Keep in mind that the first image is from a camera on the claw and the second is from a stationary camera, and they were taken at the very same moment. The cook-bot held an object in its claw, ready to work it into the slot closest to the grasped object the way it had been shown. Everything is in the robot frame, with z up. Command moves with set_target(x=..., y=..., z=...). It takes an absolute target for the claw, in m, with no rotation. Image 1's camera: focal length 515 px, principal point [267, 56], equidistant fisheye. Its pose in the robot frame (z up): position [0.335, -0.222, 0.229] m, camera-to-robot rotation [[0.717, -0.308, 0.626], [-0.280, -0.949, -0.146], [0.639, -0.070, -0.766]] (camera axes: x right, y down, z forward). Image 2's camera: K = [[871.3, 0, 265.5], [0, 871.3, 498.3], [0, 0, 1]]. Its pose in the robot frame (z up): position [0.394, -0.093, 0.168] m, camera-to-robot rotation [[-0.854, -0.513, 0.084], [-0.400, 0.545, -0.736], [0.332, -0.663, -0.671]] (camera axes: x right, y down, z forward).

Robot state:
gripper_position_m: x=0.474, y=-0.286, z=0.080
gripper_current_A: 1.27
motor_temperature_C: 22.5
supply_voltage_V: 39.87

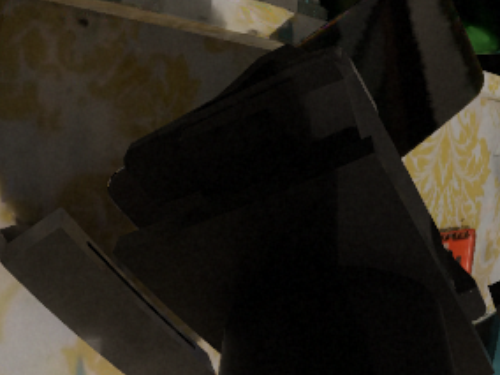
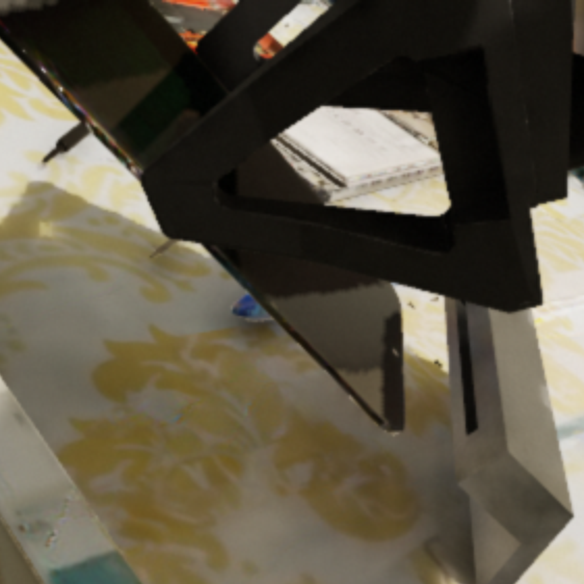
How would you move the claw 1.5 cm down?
set_target(x=0.474, y=-0.286, z=0.065)
